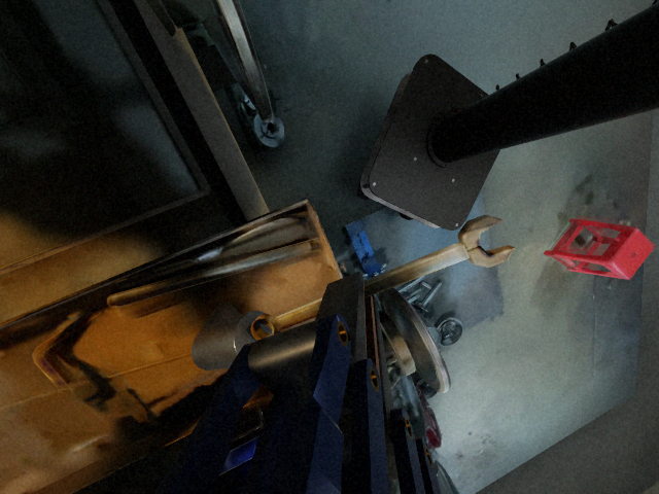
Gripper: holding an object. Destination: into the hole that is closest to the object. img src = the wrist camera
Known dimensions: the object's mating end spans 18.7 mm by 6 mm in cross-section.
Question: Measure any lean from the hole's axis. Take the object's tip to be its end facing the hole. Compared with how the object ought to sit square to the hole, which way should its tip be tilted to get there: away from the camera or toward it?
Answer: Away from the camera
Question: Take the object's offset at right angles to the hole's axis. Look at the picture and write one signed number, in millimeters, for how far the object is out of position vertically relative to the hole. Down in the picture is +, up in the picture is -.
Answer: -2.0 mm
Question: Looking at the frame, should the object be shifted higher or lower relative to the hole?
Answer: Lower
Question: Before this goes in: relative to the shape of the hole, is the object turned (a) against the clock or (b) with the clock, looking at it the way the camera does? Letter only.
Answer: b
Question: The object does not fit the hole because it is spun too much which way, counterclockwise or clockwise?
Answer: clockwise
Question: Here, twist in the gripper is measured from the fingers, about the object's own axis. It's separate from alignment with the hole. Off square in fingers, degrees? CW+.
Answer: +10°
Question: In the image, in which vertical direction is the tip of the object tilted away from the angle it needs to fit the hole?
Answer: Down
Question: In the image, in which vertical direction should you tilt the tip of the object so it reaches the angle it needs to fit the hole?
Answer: Up
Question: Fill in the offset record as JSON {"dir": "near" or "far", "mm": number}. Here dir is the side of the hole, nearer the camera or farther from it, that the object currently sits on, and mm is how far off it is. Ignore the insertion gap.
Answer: {"dir": "near", "mm": 6.2}
